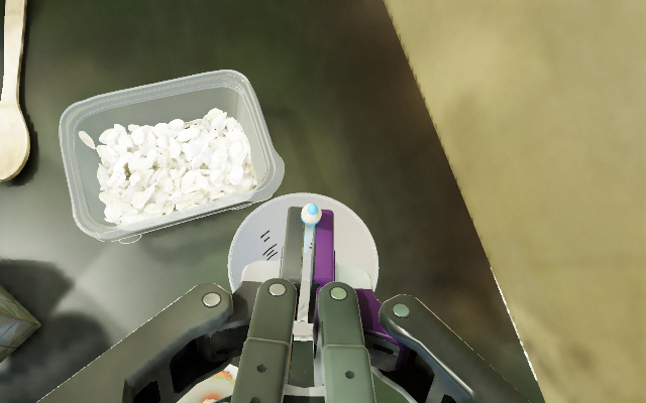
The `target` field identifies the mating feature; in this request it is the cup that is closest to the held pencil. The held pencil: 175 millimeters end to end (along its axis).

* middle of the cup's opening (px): (304, 262)
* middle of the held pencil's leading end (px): (303, 247)
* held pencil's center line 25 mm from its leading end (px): (303, 244)
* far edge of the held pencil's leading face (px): (303, 242)
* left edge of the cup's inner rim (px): (231, 253)
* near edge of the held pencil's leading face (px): (302, 253)
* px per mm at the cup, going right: 1.5
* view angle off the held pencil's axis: 4°
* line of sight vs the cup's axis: 14°
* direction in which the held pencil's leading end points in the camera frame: [-0.06, 0.16, 0.98]
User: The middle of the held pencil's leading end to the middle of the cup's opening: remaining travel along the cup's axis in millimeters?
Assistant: Hard to tell when looking along the axis: roughly 0 to 19 mm. A side view would help.
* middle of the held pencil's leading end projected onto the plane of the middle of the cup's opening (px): (303, 248)
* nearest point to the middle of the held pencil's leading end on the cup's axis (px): (304, 262)
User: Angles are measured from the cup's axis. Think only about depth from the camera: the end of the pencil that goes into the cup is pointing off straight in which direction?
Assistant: Away from the camera
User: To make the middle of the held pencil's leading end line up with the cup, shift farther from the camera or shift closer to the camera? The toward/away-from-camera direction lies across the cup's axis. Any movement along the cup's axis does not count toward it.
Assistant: closer
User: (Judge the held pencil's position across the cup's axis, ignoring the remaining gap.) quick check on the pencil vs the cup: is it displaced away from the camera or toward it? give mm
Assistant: away from the camera, 9.5 mm
